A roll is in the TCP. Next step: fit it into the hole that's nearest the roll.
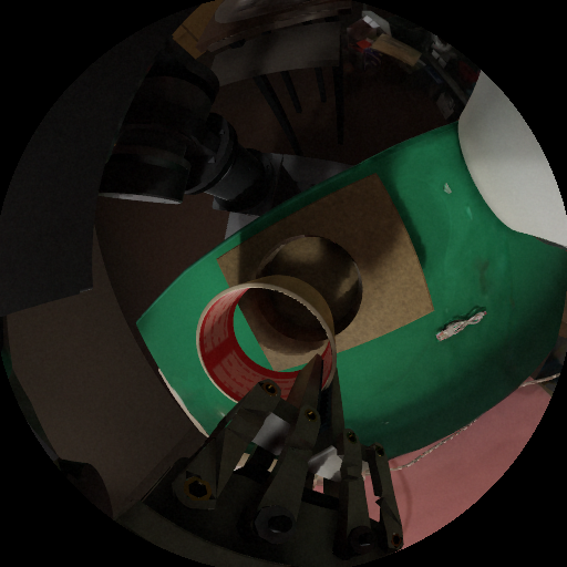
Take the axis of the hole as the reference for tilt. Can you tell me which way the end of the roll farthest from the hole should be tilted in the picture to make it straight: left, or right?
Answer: Left
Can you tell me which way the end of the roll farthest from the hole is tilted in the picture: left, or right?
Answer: Right
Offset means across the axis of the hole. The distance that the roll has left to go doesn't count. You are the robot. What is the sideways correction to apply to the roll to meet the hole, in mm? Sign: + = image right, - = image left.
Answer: +18.1 mm
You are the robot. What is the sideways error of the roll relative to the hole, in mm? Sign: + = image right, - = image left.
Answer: -18.1 mm
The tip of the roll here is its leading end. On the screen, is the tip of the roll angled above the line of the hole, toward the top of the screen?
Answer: No
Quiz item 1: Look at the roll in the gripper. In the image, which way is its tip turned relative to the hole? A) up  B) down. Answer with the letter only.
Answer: B
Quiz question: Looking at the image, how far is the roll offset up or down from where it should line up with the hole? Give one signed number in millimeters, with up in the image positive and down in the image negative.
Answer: -27.6 mm
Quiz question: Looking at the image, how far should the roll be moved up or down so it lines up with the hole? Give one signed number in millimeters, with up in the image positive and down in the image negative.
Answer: +27.6 mm
